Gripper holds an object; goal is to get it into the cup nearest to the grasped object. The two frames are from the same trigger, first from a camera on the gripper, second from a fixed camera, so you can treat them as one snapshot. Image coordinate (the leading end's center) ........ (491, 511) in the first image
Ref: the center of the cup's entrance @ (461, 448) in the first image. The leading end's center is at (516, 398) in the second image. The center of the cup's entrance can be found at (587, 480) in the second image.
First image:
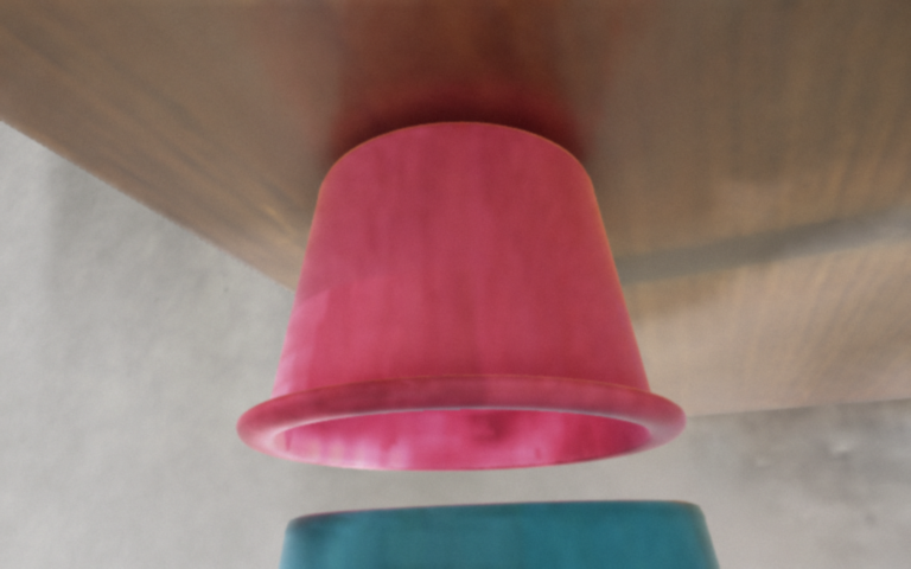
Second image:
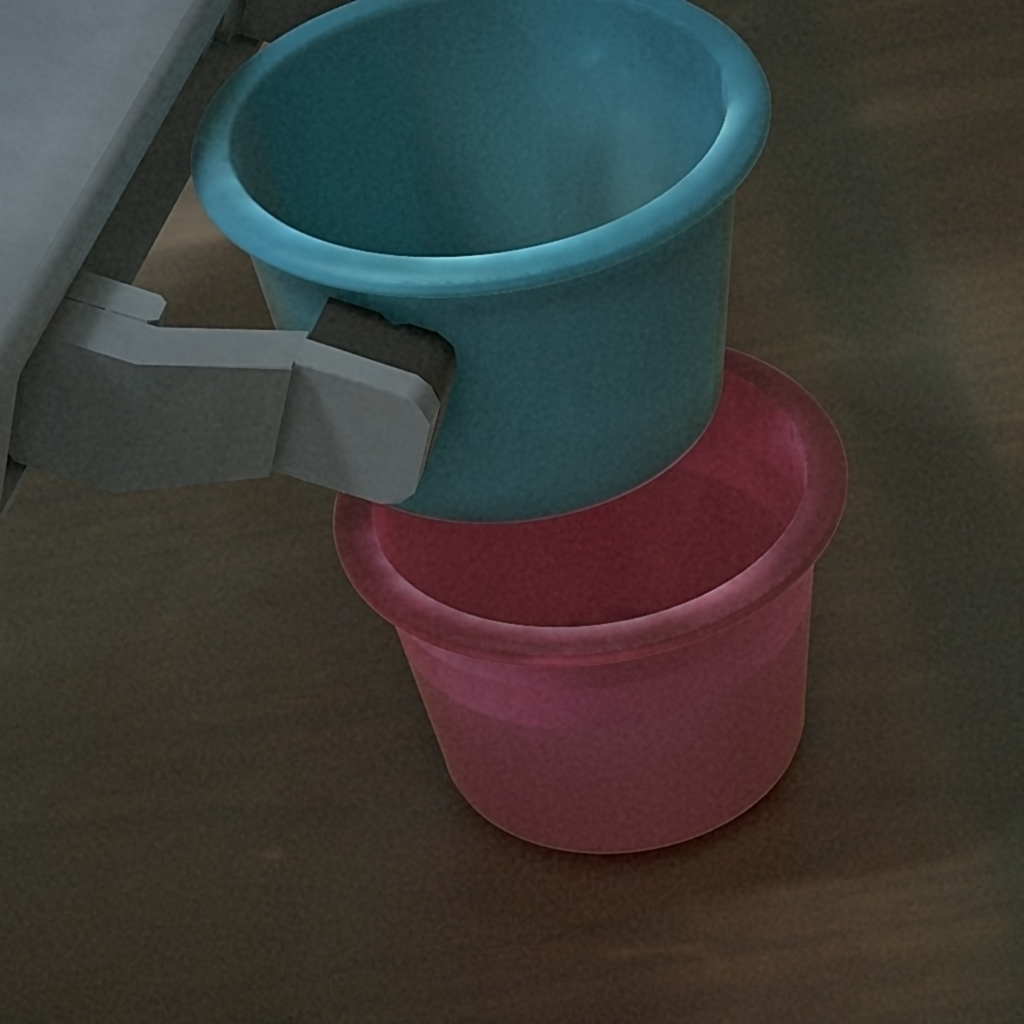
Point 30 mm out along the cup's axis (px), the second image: (560, 302)

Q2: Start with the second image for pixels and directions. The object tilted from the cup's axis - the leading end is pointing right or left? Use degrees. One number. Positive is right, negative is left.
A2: -1

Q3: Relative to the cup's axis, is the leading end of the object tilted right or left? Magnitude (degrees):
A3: Left, 1°
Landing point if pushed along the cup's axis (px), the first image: (488, 437)

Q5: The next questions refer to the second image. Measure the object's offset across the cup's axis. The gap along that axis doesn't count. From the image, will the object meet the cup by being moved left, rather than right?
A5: No

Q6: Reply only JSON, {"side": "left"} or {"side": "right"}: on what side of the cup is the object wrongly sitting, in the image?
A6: {"side": "left"}
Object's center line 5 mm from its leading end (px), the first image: (493, 549)

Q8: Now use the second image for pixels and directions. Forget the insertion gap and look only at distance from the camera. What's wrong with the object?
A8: Too far from the camera.

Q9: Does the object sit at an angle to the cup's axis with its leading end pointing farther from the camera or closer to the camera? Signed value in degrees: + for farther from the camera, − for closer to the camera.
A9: -1
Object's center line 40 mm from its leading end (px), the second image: (483, 151)
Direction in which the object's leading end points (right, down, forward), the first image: [-0.03, -0.92, 0.38]
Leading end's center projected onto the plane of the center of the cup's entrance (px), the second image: (525, 458)
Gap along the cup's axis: 10.3 mm
